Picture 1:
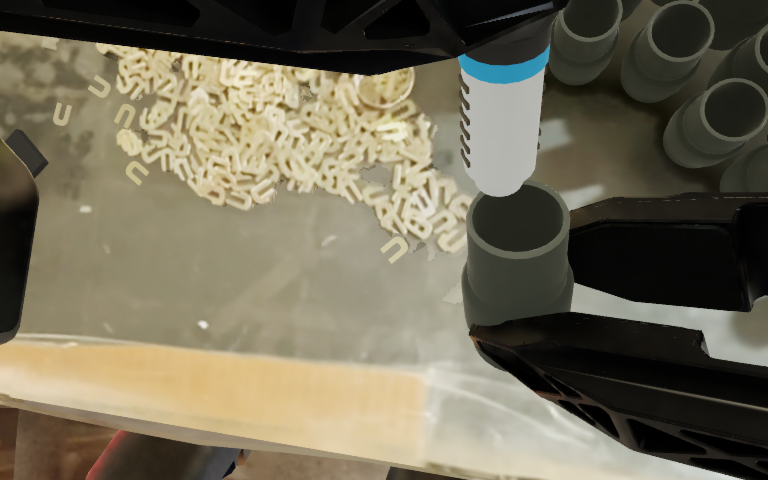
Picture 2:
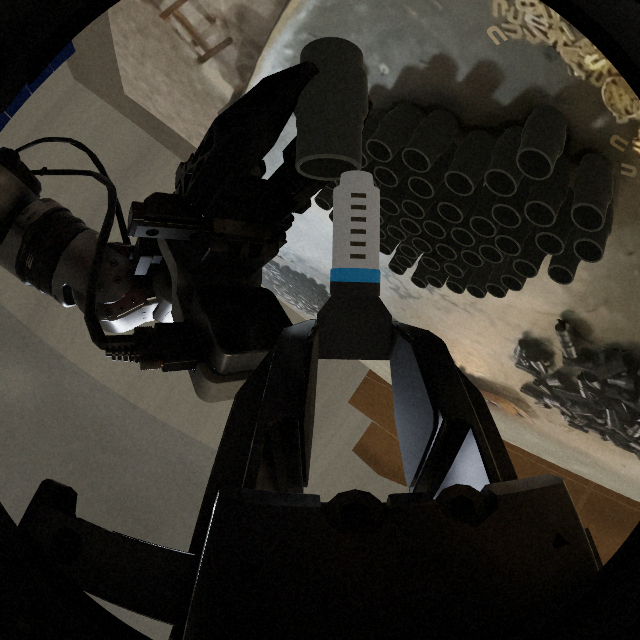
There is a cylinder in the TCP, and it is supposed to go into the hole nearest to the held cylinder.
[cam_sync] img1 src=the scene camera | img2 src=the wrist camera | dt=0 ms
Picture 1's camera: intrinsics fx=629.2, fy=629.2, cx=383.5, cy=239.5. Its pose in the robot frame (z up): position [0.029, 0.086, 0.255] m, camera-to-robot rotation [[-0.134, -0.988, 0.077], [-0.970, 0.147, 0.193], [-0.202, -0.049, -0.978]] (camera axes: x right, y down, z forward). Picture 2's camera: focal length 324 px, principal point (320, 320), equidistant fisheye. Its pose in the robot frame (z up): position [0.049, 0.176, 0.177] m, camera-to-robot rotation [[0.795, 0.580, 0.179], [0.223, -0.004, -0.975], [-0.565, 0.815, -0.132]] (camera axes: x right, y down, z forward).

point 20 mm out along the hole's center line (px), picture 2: (326, 229)
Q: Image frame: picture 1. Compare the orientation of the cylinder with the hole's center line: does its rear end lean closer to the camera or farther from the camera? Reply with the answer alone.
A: farther
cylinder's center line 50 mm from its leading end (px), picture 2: (353, 333)
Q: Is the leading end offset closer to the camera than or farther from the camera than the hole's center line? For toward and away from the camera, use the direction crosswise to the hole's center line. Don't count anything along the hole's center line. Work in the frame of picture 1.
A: farther
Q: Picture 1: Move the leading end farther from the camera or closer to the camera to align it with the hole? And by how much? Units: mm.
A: closer, 8.4 mm
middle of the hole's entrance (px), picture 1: (517, 214)
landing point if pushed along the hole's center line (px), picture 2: (356, 170)
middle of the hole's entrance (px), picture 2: (328, 169)
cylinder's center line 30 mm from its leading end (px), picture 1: (503, 58)
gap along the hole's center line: 1.8 mm
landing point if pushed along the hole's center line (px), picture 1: (499, 185)
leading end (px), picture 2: (356, 175)
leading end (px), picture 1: (498, 179)
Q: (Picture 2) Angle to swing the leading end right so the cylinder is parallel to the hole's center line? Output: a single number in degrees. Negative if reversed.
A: 0.5
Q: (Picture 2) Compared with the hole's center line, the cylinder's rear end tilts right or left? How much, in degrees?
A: right, 0.5°
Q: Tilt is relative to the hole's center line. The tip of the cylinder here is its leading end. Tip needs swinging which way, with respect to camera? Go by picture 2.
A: Away from the camera.
